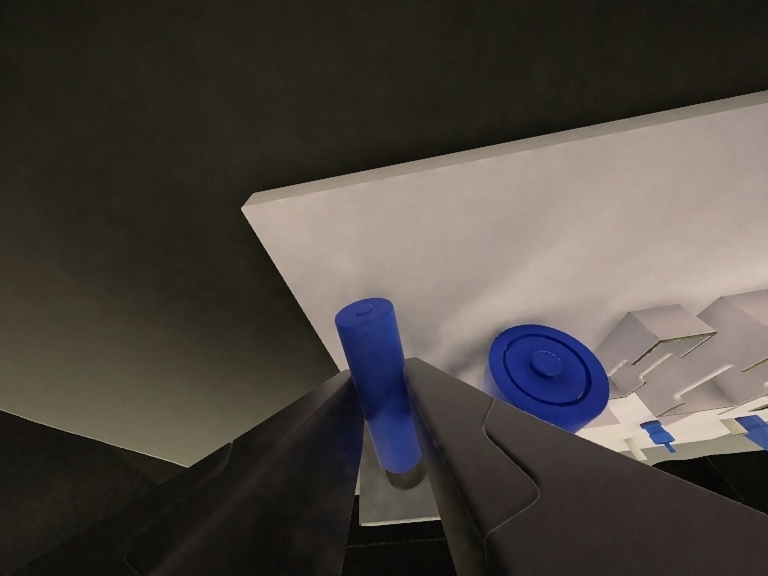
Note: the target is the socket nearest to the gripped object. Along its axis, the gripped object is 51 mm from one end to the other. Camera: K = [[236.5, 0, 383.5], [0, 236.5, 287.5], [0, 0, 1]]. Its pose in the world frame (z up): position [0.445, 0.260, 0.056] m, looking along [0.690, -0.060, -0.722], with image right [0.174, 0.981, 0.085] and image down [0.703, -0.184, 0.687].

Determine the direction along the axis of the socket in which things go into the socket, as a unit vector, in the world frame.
[1.00, 0.00, 0.00]

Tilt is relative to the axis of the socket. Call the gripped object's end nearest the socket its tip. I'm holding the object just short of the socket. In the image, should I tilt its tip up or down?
Up

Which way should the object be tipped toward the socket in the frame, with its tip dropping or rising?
rising

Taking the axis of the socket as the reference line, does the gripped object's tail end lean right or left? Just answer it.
left

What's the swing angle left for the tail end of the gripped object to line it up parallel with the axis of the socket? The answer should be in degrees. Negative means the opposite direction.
-2

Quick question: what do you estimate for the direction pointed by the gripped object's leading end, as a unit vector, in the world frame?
[0.92, 0.01, 0.38]

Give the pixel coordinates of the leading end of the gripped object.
(399, 449)

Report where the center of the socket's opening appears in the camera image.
(403, 456)

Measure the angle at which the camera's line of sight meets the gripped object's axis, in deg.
35

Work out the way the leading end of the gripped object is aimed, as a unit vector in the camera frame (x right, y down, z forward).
[0.20, 0.91, 0.36]

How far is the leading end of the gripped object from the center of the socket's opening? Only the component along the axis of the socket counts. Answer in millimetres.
Hard to tell from nearly end-on: roughly 3 to 15 mm. A side view would settle it.

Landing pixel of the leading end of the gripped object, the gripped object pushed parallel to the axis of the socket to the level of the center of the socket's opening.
(403, 456)

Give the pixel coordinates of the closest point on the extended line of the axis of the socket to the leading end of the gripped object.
(399, 449)
